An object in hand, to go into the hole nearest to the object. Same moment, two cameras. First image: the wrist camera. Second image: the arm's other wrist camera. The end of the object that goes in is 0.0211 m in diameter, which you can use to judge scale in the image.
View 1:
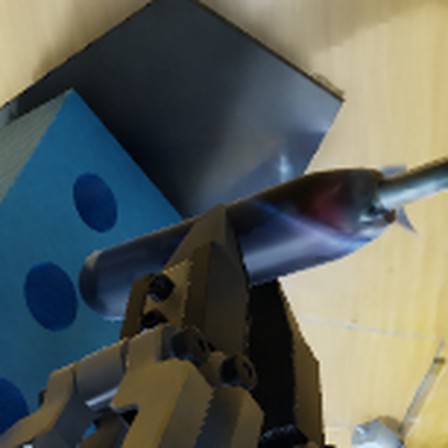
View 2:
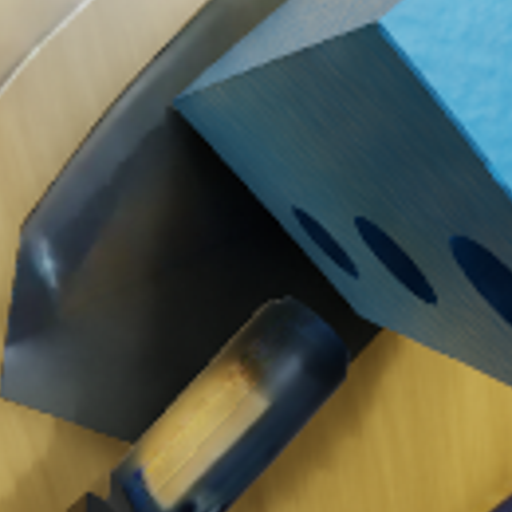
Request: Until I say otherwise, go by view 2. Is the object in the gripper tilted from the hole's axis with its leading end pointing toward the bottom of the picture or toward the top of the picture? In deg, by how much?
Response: up, 4°
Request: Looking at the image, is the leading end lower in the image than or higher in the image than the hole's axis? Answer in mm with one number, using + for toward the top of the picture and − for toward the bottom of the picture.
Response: 1
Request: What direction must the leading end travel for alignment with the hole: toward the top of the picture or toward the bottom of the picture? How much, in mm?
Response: down, 1 mm
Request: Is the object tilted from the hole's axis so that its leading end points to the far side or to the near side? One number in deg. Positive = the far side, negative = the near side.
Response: 3
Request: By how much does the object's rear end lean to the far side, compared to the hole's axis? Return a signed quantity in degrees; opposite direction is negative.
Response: -3
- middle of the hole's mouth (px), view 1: [51, 296]
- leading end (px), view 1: [98, 288]
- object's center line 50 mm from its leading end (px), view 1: [233, 247]
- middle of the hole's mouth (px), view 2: [395, 261]
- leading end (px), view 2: [319, 326]
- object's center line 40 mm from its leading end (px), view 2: [173, 484]
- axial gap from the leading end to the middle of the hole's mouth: 19 mm
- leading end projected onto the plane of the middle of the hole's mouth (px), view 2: [393, 256]
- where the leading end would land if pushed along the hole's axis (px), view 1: [53, 301]
